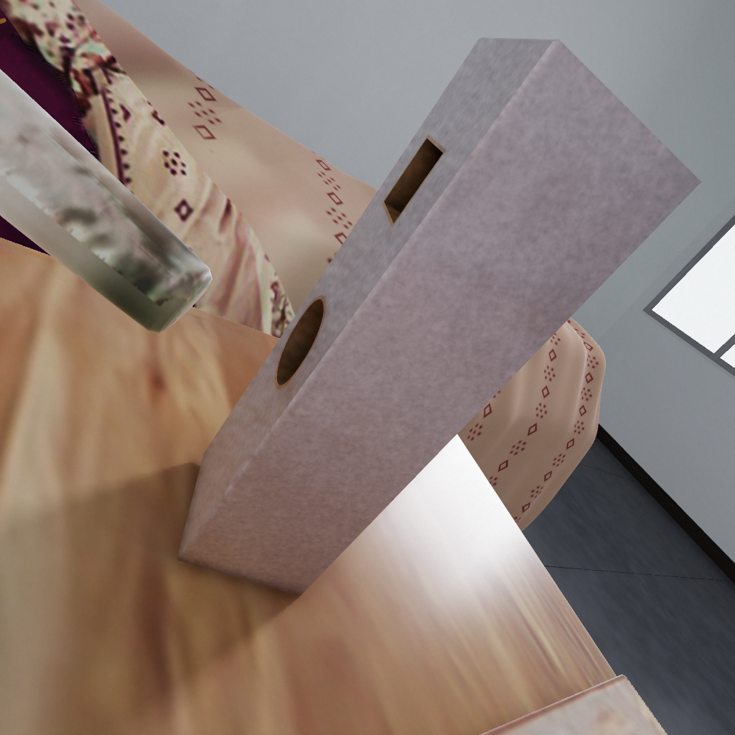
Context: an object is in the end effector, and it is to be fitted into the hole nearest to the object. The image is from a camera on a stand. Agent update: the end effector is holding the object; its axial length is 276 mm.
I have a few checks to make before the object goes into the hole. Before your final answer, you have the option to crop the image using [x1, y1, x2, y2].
[0, 70, 450, 520]
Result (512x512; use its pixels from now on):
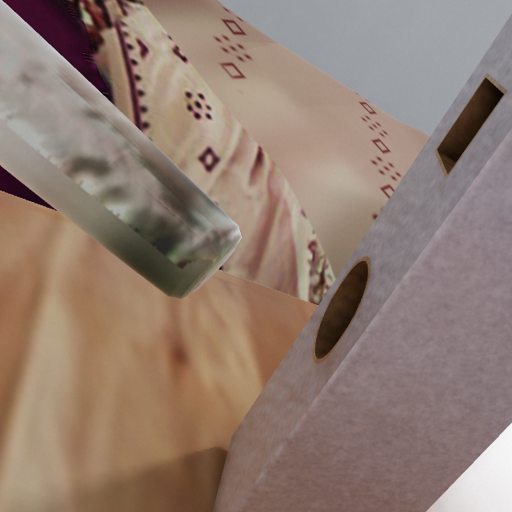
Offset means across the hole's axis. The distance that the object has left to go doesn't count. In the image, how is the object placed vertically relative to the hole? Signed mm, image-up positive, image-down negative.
-5.4 mm
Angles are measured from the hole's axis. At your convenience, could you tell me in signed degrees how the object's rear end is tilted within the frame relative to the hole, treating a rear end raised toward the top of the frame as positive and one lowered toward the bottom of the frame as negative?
+15.5°
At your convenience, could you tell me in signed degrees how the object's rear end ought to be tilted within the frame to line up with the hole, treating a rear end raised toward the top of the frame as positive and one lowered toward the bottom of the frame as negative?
-15.5°
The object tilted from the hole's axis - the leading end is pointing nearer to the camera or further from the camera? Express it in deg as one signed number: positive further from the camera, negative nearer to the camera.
-6.8
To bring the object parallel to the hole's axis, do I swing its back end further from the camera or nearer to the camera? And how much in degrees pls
Nearer, 6.8°
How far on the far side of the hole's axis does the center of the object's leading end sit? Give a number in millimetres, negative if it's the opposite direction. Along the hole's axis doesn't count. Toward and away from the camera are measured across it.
8.5
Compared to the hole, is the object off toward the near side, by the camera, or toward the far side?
Toward the far side, 8.5 mm.
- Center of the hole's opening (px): (340, 308)
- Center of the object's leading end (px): (214, 270)
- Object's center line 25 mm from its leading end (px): (127, 194)
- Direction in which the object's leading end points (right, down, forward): [0.71, 0.66, 0.25]
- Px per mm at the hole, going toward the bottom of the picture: 4.1
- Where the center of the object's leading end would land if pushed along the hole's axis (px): (323, 324)
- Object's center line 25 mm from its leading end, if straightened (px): (107, 217)
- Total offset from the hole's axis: 10.1 mm
